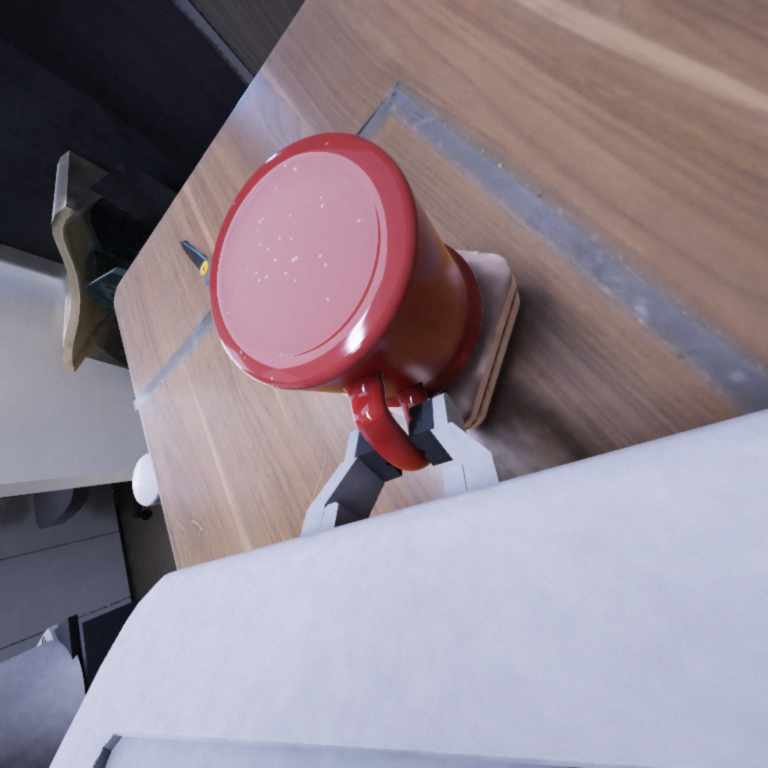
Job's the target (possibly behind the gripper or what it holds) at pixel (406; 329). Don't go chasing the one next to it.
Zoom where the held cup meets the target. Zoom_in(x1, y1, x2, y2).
zoom_in(180, 170, 550, 540)
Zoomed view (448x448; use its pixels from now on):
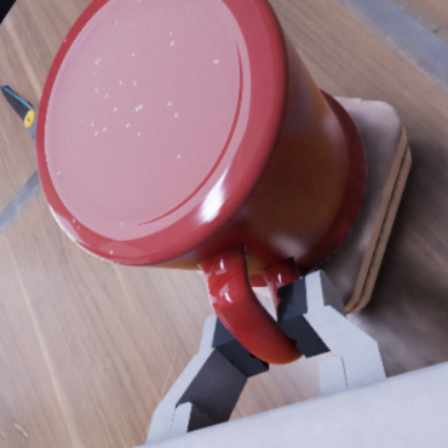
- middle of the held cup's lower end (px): (259, 183)
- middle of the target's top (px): (273, 192)
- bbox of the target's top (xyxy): [180, 99, 393, 309]
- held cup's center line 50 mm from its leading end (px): (197, 146)
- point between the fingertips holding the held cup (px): (273, 303)
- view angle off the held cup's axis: 28°
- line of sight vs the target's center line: 30°
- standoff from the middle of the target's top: 15.3 mm
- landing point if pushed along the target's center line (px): (273, 192)

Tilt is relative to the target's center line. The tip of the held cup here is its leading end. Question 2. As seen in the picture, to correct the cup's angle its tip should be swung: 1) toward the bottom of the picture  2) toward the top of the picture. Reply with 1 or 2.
1

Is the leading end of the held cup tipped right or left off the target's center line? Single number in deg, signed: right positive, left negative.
-3

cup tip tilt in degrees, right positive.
-3
